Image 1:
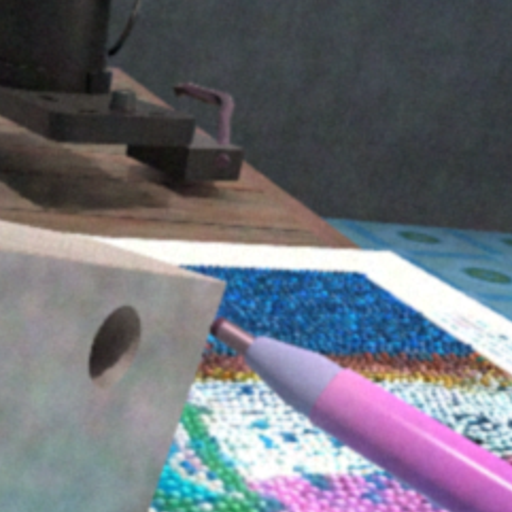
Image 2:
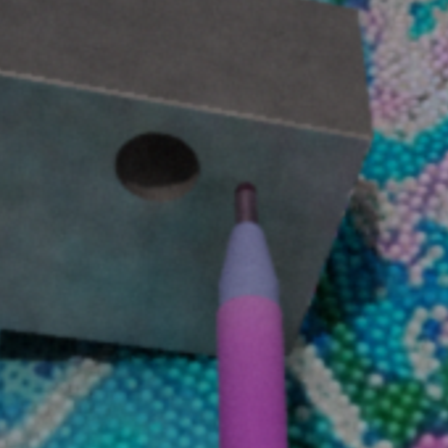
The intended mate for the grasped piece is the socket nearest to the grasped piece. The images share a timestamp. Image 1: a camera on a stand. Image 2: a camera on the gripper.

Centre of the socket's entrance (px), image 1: [115, 348]
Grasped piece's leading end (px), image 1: [214, 325]
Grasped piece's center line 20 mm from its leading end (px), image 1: [354, 411]
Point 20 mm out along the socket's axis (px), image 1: [261, 409]
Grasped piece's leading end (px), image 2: [245, 188]
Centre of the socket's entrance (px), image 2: [157, 168]
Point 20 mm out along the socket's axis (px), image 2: [154, 291]
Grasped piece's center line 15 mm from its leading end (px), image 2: [249, 301]
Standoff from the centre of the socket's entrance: 7.1 mm
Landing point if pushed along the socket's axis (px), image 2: [244, 146]
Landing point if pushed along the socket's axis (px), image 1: [168, 308]
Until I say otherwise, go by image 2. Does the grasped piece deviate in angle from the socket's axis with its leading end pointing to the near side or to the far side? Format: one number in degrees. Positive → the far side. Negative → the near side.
-11
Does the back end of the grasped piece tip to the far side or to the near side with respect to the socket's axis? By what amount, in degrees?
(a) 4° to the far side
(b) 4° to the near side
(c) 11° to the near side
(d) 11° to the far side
d
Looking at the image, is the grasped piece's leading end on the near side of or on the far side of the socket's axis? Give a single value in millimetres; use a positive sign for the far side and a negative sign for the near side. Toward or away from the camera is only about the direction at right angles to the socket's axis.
-3.4
